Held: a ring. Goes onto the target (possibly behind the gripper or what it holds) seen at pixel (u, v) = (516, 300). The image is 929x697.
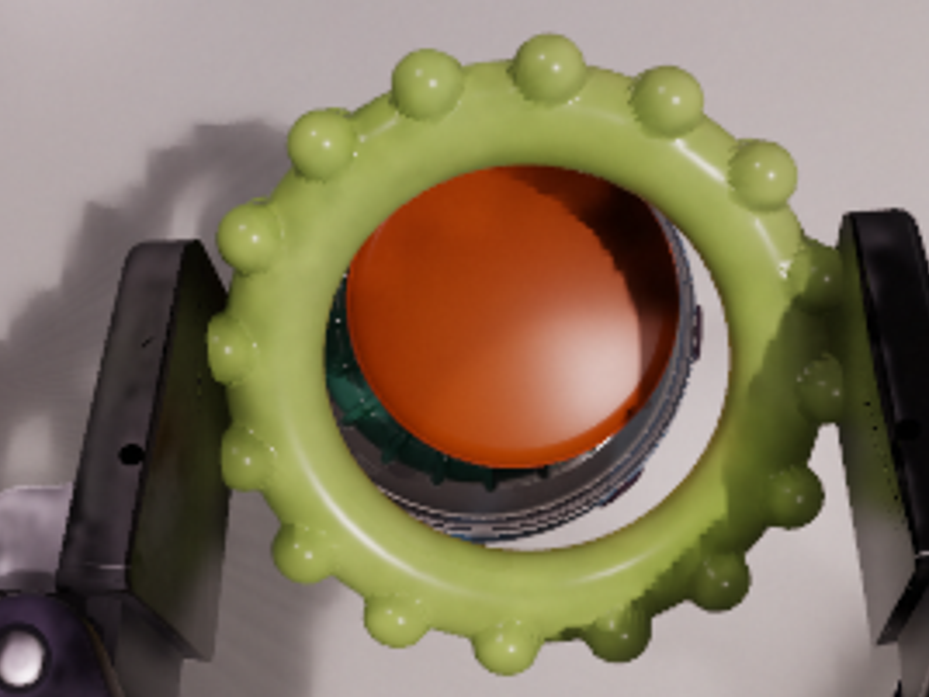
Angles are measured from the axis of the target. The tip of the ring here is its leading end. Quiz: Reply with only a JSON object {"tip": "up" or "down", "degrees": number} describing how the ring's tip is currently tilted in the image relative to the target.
{"tip": "up", "degrees": 14.6}

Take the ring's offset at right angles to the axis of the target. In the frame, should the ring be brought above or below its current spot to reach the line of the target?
Above

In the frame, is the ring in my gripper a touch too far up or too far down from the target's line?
down

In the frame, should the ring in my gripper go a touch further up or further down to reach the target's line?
up

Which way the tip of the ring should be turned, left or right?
It should be turned to the left.

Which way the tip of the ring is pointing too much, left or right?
It points too much to the right.

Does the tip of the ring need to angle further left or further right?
Further left
